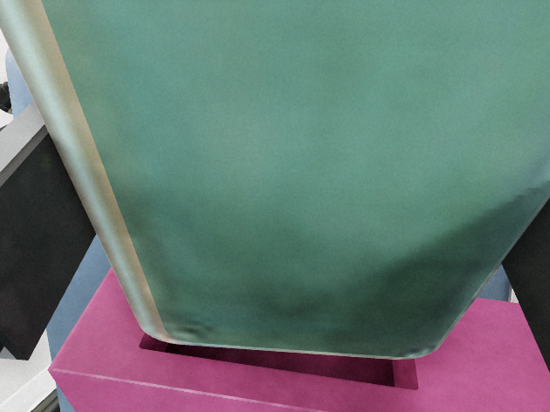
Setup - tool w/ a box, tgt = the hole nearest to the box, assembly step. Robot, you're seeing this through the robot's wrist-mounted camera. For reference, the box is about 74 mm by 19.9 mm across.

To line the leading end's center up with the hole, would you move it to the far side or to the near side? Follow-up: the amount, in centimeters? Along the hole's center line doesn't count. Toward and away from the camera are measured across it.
Near side, 0.04 cm
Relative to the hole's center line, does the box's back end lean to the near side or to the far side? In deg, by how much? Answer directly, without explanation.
Near side, 6°
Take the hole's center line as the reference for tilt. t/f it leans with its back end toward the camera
true
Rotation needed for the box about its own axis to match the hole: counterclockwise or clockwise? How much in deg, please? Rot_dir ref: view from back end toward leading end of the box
Clockwise, 5°
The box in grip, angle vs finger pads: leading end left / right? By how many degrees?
0°
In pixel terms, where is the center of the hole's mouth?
(279, 333)
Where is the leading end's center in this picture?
(287, 318)
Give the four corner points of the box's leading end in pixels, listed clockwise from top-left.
(179, 280), (399, 295), (412, 362), (162, 344)
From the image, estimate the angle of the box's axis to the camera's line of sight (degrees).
28°
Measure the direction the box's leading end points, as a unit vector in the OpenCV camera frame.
[-0.03, 0.69, 0.72]
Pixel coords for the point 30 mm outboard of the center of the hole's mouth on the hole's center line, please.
(285, 262)
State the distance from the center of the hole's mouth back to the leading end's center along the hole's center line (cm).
0.69 cm
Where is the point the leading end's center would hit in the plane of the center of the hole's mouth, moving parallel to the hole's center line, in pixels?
(286, 332)
